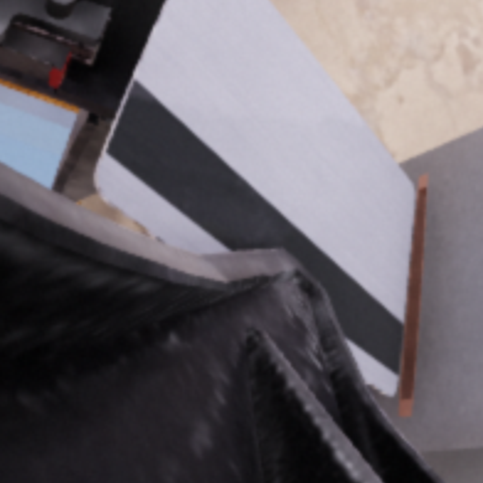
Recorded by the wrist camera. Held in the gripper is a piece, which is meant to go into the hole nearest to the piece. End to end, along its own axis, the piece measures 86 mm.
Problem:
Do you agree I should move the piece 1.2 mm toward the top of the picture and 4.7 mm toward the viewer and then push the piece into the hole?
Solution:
Not yet. That move goes the wrong way. Swing the piece's rear end 9° toward the bottom of the picture and 12° away from the viewer, pivoting on its leading end. Shift the piece 1.2 mm toward the top of the picture and 4.7 mm away from the viewer. Then push it straight in.

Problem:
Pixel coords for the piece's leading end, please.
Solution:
(405, 286)

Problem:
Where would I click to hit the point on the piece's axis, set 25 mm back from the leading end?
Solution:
(355, 234)

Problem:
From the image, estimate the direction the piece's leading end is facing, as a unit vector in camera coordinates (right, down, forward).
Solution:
[0.52, 0.49, 0.69]

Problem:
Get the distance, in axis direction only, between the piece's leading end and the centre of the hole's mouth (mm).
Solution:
7.1

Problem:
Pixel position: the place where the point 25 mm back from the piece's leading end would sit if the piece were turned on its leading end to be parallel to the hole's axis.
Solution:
(330, 242)

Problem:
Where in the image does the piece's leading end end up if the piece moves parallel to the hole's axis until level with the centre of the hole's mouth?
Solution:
(424, 297)
